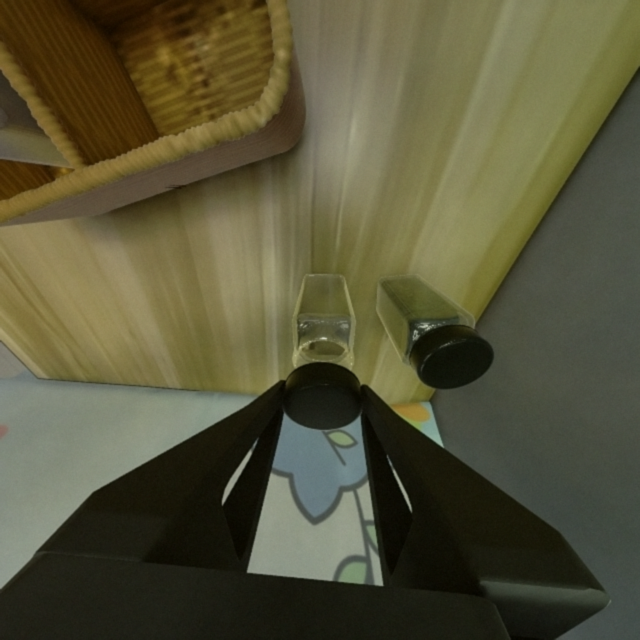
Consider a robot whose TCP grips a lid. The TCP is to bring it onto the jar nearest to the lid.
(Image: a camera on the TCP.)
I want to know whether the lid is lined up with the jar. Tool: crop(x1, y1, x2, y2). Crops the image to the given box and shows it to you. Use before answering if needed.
crop(270, 320, 390, 440)
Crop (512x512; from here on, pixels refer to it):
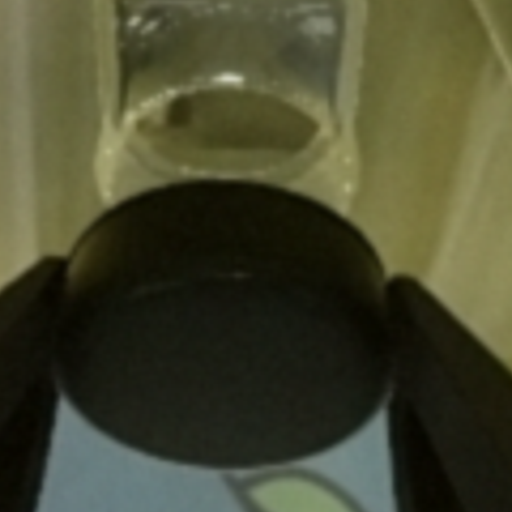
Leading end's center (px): [224, 292]
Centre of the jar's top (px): [227, 180]
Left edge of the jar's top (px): [93, 178]
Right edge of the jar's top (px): [361, 182]
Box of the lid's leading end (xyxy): [65, 176, 387, 386]
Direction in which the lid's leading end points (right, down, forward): [0.04, -0.54, 0.84]
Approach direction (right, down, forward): [0.02, -0.52, 0.85]
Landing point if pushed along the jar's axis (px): [225, 229]

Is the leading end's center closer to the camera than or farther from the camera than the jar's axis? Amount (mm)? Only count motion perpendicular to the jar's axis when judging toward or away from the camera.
10 mm farther

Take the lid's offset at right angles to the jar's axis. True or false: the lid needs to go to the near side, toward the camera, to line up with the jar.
True

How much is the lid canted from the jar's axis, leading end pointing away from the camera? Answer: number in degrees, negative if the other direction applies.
-1.1
